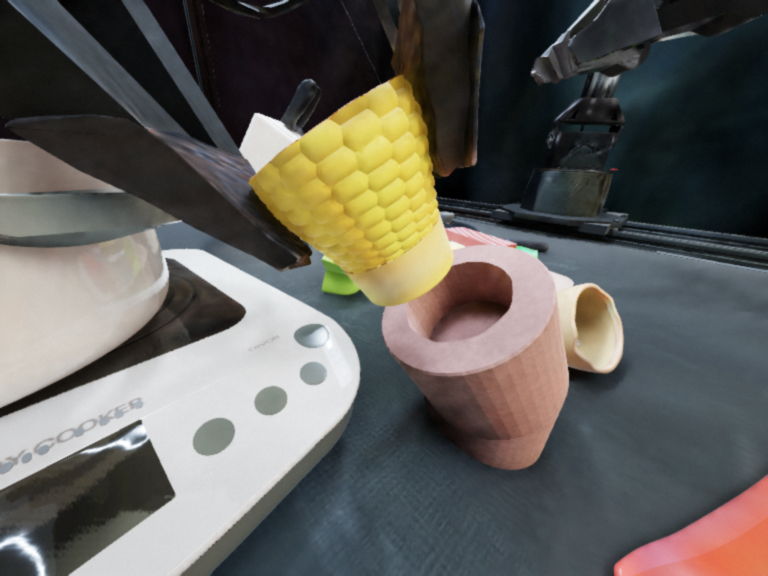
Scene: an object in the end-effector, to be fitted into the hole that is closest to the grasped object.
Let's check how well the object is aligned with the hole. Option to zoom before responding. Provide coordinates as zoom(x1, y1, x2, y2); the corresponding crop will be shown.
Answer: zoom(230, 40, 630, 440)
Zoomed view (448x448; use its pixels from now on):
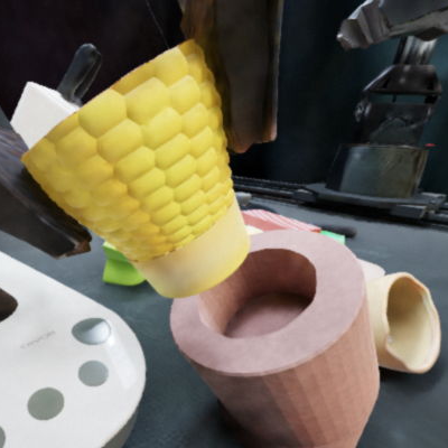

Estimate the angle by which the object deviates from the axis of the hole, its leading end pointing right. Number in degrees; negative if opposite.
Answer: 1.3

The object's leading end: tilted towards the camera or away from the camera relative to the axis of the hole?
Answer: towards

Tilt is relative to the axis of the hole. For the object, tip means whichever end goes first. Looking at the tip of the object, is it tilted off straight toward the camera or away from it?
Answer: Toward

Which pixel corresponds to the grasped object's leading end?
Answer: (200, 262)

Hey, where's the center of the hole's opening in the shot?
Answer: (252, 288)

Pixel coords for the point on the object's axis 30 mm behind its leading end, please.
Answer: (133, 149)

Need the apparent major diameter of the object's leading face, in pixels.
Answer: 107 px

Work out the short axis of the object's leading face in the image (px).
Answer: 50 px

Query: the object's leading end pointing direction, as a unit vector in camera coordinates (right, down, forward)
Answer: [0.50, 0.74, 0.46]

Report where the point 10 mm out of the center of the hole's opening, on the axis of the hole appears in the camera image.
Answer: (239, 261)

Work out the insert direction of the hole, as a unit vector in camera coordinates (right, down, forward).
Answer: [0.47, 0.70, 0.54]

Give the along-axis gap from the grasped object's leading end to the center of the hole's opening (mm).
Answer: 15.9 mm

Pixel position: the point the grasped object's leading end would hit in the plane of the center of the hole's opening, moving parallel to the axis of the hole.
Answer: (224, 303)

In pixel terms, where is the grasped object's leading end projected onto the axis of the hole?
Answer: (231, 244)
